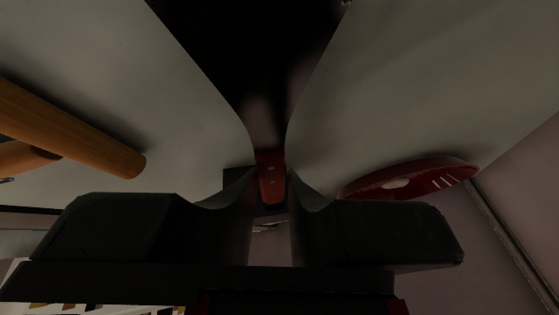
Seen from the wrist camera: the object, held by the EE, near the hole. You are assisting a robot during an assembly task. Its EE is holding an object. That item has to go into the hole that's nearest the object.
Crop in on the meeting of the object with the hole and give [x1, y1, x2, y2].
[230, 160, 330, 260]
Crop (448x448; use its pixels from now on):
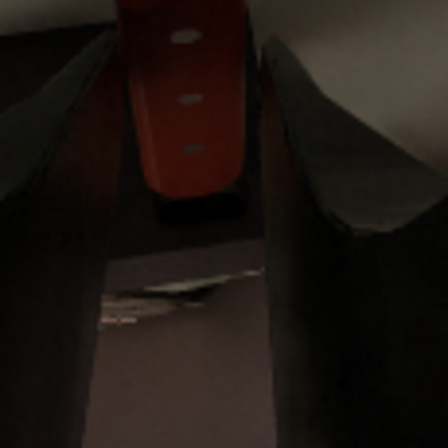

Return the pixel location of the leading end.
(193, 170)

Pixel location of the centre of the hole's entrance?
(201, 192)

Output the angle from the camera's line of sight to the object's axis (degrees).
17°

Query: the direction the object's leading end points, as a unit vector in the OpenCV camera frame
[-0.01, 0.49, 0.87]

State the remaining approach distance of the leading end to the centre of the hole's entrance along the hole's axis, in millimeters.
Hard to tell when looking along the axis: about 0 to 19 mm. A side view would help.

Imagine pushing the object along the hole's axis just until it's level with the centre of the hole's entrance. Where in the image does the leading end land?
(194, 183)

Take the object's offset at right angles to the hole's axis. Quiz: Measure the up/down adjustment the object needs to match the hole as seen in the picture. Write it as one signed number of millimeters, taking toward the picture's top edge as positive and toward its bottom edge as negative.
-2.9 mm

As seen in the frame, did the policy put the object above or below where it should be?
Above

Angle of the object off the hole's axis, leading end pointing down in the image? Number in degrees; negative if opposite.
1
